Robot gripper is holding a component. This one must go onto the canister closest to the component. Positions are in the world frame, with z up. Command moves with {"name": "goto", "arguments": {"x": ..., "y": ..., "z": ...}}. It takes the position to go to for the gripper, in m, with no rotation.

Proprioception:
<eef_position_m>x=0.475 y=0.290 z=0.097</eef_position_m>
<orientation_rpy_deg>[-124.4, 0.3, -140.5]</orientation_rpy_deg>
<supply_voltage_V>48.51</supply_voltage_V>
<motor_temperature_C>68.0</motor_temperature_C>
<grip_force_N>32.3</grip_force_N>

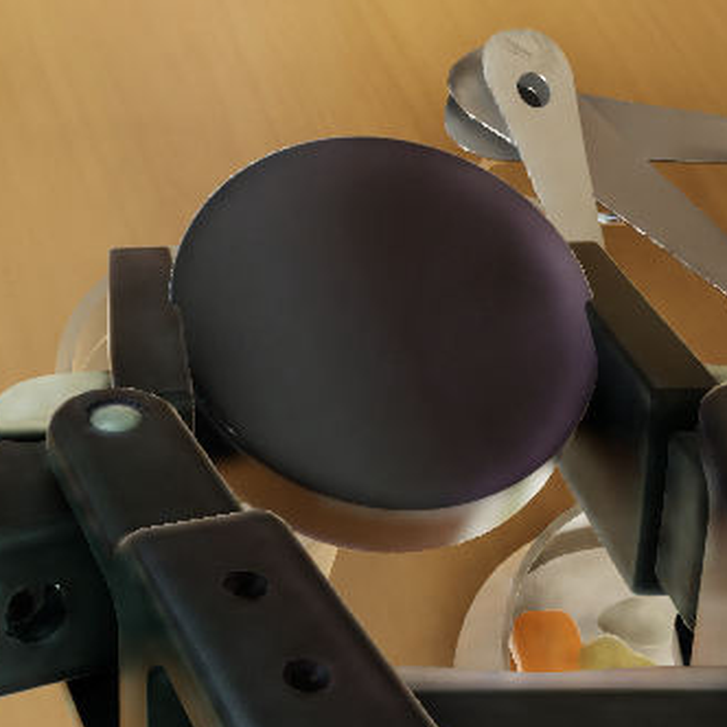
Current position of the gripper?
x=0.475 y=0.290 z=0.097
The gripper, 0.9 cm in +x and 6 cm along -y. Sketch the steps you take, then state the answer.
Now at x=0.475 y=0.290 z=0.097
Move by x=0.009 y=-0.060 z=0.000
x: 0.475 + 0.009 = 0.484
y: 0.290 - 0.060 = 0.230
z: 0.097 + 0.000 = 0.097
=> {"name": "goto", "arguments": {"x": 0.484, "y": 0.230, "z": 0.097}}
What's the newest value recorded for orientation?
[-124.4, 0.3, -140.5]
